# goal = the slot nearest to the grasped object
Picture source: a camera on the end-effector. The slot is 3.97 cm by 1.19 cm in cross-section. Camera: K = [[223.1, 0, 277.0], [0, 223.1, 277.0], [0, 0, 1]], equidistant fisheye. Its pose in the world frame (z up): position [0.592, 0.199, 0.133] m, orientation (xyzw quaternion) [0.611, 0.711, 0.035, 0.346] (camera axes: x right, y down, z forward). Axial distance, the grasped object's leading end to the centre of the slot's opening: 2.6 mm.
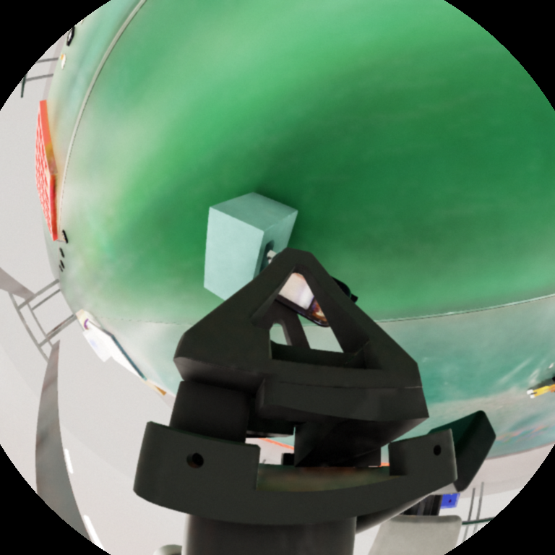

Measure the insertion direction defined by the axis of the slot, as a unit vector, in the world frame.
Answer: [-0.26, -0.97, 0.00]

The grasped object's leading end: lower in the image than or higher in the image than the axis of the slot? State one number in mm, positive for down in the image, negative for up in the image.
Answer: 0

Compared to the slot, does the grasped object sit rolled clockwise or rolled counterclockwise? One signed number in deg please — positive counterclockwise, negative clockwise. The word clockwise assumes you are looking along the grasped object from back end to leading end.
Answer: 15

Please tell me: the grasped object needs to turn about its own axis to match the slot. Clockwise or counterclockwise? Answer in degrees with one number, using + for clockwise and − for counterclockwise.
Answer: 15

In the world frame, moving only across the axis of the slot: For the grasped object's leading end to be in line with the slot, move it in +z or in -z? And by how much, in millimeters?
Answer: -z, 4 mm

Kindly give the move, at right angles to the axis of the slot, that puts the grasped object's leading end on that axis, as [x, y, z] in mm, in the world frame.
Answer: [3.0, -0.8, -3.9]

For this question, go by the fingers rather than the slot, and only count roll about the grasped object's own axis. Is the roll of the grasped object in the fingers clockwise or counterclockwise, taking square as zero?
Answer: Counterclockwise

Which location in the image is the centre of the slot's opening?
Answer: [264, 268]

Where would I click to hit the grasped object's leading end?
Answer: [265, 269]

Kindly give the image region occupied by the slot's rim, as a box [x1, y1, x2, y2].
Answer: [254, 239, 274, 295]

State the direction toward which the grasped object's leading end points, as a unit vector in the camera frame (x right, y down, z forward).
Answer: [-0.85, -0.47, 0.23]

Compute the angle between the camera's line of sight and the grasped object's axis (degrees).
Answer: 73°

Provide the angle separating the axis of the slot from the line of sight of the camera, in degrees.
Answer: 73°

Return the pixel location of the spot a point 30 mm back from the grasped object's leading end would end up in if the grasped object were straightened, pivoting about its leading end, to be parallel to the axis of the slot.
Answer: [312, 293]

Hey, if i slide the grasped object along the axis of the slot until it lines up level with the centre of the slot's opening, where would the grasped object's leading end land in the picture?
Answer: [261, 266]
